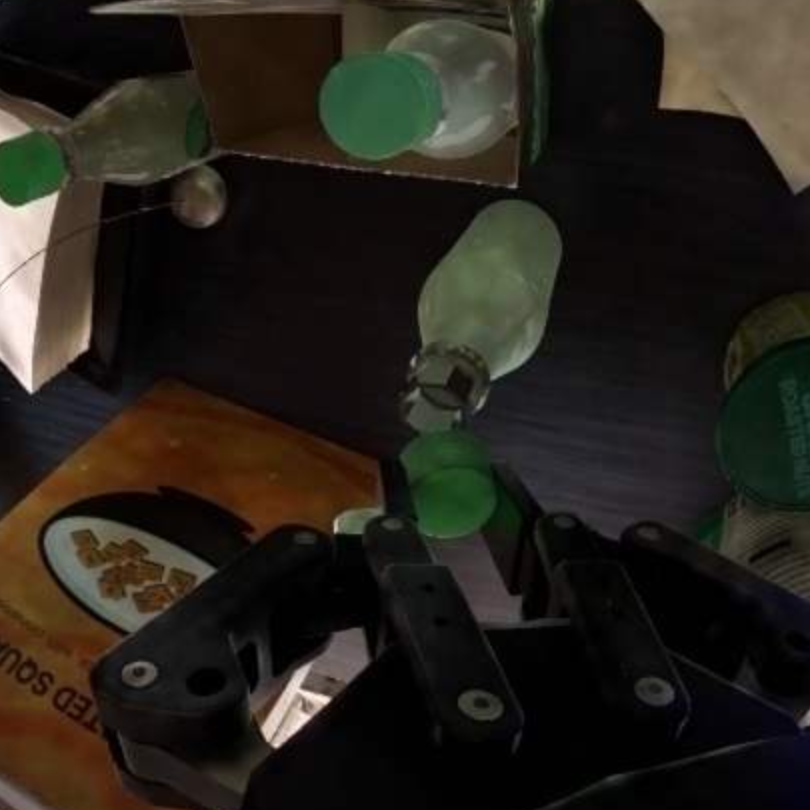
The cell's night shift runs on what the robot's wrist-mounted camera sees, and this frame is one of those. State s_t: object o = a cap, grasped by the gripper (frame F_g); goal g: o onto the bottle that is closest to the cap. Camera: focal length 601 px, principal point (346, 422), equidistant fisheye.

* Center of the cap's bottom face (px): (441, 463)
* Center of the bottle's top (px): (432, 412)
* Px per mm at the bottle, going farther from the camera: 2.9
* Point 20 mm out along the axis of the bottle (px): (411, 454)
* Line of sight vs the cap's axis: 37°
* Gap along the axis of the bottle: 5.3 mm
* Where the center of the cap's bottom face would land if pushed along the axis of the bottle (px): (446, 452)
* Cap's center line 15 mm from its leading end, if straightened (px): (426, 497)
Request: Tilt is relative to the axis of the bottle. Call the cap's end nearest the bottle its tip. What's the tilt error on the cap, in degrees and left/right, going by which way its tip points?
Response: 22° left
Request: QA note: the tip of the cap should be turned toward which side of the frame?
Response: Right
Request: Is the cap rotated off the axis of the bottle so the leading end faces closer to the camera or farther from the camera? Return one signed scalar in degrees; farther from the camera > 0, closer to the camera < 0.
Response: 11
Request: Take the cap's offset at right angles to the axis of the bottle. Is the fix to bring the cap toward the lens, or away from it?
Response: Toward the lens, 11.0 mm.
